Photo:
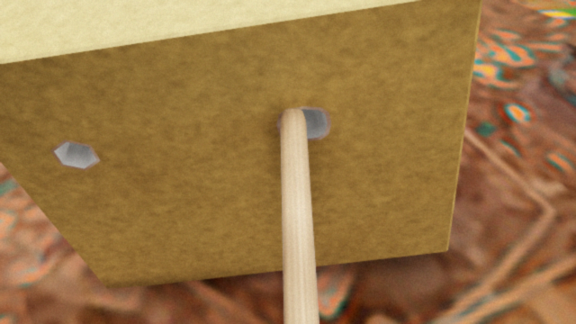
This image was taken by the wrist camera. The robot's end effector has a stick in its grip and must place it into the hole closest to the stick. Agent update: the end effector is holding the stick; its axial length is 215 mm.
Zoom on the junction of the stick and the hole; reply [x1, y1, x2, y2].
[210, 70, 350, 210]
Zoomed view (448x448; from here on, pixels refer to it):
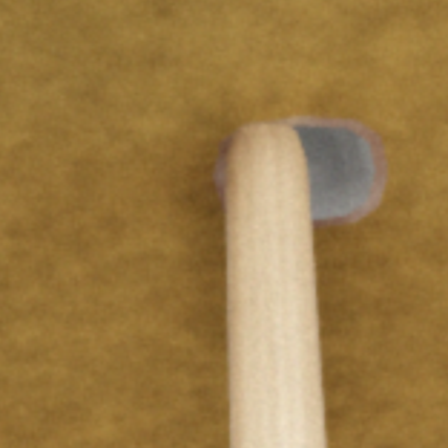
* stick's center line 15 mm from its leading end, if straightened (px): (278, 328)
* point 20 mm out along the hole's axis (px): (323, 423)

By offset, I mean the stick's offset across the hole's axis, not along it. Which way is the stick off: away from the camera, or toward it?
toward

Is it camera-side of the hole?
Yes.

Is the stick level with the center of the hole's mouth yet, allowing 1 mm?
yes
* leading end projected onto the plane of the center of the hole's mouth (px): (265, 143)

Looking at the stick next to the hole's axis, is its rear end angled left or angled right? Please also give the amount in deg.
left, 1.2°

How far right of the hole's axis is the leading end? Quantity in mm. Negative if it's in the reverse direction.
-2.1

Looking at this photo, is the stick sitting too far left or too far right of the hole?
It's sitting too far left.
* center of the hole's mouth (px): (301, 174)
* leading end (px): (265, 145)
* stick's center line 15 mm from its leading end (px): (273, 327)

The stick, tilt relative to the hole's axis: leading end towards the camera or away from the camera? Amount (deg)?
away, 0.5°

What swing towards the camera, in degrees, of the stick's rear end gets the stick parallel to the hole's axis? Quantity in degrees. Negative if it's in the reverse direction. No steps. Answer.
-0.5
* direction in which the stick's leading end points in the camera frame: [-0.02, -0.75, 0.66]
